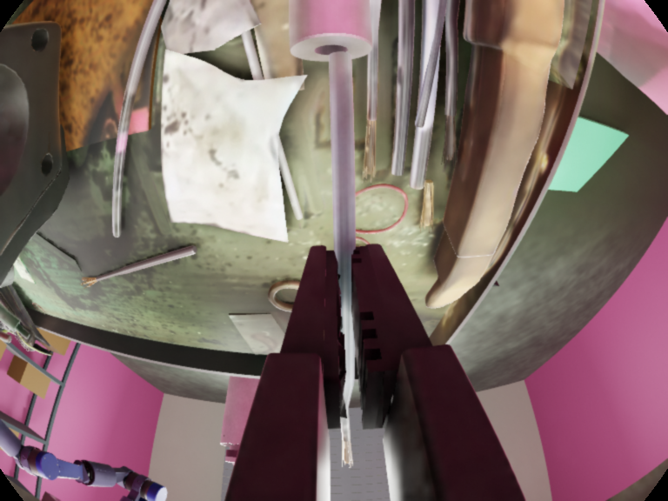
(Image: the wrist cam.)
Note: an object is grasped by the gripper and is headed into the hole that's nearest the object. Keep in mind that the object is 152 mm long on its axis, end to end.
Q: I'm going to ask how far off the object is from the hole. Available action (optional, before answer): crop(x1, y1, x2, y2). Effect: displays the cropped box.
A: crop(270, 20, 410, 160)
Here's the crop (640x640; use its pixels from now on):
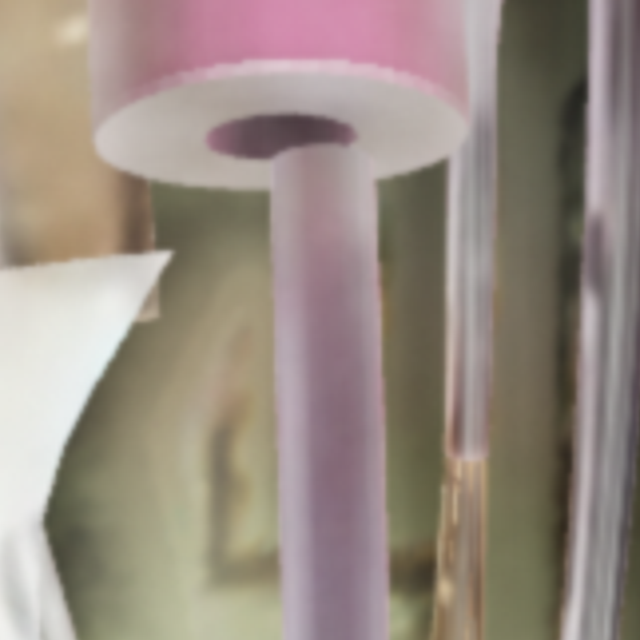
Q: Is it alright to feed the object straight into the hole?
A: No. Move the object 1.9 mm to the left and 1.7 mm away from the viewer. Then slide it straight in.
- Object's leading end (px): (322, 160)
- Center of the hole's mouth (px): (281, 138)
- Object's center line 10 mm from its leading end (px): (329, 356)
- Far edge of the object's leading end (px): (321, 176)
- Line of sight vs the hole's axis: 70 degrees
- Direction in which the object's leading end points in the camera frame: [-0.03, -0.93, -0.36]
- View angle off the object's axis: 70 degrees
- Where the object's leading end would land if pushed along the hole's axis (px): (320, 125)
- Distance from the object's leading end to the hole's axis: 2.5 mm
